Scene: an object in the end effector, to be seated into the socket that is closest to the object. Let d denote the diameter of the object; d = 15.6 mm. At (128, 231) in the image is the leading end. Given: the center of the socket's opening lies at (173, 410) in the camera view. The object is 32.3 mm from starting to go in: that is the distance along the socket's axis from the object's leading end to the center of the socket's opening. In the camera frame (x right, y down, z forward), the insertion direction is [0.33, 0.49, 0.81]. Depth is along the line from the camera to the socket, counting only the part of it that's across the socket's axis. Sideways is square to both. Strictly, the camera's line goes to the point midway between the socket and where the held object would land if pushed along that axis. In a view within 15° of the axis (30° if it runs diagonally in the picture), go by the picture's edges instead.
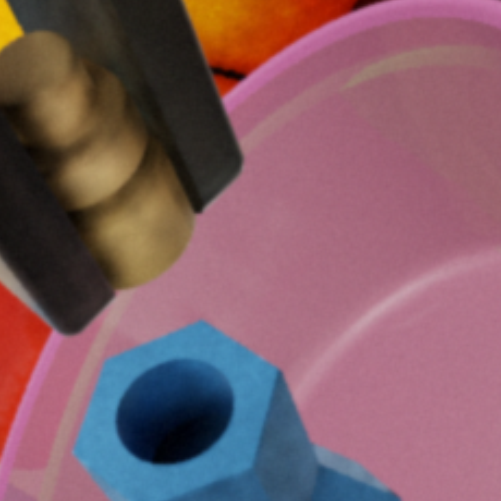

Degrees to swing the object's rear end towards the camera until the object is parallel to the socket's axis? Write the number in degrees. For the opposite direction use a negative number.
-5
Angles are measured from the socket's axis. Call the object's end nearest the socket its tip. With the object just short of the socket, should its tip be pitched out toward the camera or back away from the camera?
Out toward the camera
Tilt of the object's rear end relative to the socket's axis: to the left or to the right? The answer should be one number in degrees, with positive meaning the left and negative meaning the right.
2
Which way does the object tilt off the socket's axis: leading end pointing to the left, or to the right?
Right
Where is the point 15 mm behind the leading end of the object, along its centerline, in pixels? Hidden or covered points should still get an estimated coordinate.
(71, 136)
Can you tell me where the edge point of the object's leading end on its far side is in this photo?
(101, 185)
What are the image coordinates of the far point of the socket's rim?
(151, 367)
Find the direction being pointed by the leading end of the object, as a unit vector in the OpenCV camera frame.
[0.33, 0.40, 0.86]
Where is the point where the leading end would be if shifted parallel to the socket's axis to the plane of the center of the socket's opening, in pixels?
(213, 394)
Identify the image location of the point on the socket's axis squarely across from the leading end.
(79, 251)
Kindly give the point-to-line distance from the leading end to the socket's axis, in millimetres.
6
